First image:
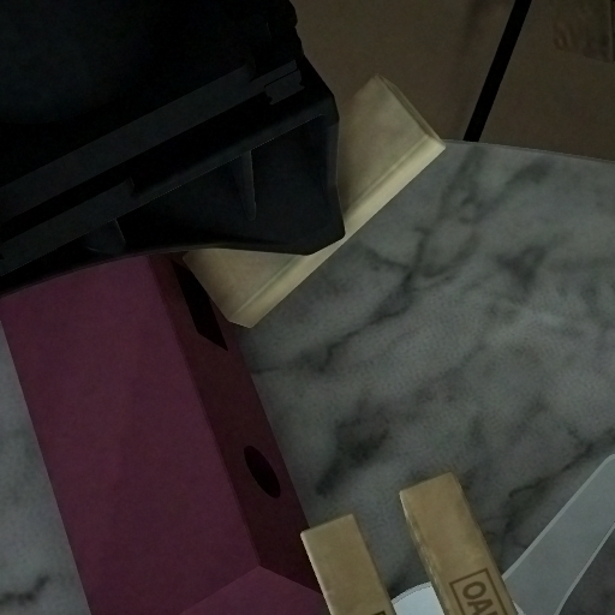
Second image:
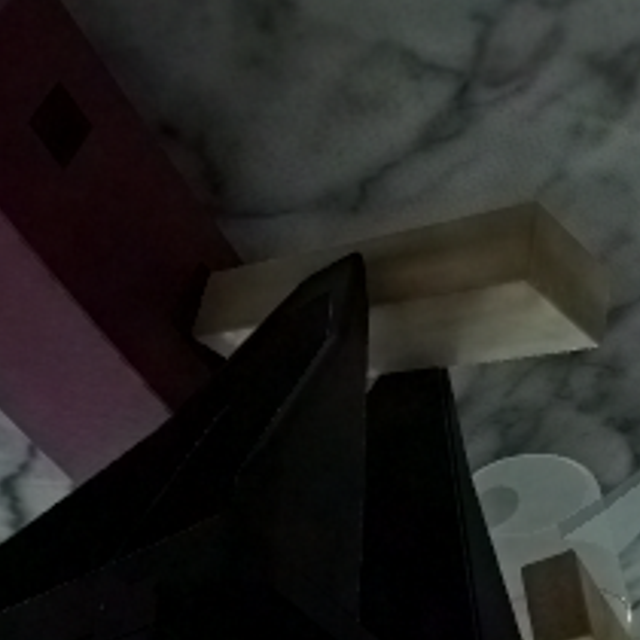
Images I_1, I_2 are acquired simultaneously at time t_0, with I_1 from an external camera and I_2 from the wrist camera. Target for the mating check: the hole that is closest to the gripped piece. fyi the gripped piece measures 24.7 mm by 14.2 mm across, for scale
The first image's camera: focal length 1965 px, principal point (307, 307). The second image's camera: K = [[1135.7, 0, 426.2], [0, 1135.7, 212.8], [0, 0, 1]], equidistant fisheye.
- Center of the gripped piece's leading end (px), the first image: (215, 293)
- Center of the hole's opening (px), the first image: (199, 305)
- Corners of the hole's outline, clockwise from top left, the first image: (169, 258), (200, 278), (228, 352), (197, 333)
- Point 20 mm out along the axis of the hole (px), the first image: (256, 267)
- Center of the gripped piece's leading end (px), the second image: (241, 332)
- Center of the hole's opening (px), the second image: (219, 332)
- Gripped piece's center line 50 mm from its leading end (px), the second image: (443, 297)
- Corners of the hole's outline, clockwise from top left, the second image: (200, 258), (264, 343), (237, 404), (168, 320)
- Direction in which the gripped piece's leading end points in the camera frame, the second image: [-0.79, 0.18, 0.58]
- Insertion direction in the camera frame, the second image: [-0.88, 0.10, 0.46]
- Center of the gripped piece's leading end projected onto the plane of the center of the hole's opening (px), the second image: (218, 333)
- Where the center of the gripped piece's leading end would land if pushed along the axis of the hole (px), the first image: (198, 304)
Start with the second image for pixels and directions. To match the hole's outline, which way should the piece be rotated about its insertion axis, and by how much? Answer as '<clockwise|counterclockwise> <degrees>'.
clockwise 12.5
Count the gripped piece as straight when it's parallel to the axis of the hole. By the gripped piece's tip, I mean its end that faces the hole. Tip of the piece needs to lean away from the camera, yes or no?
No
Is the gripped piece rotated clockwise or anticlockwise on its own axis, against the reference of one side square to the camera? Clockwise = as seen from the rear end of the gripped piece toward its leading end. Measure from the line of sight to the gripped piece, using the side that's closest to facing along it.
Clockwise
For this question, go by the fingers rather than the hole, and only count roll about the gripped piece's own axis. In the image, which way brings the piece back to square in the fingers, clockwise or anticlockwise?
clockwise
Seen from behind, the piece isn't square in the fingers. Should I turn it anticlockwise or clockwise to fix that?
clockwise
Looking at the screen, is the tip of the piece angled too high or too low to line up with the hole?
Too low
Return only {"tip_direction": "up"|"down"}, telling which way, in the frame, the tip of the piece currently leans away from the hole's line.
{"tip_direction": "down"}
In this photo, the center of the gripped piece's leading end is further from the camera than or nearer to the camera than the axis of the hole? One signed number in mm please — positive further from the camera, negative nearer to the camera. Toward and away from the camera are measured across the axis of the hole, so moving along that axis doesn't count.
-0.1
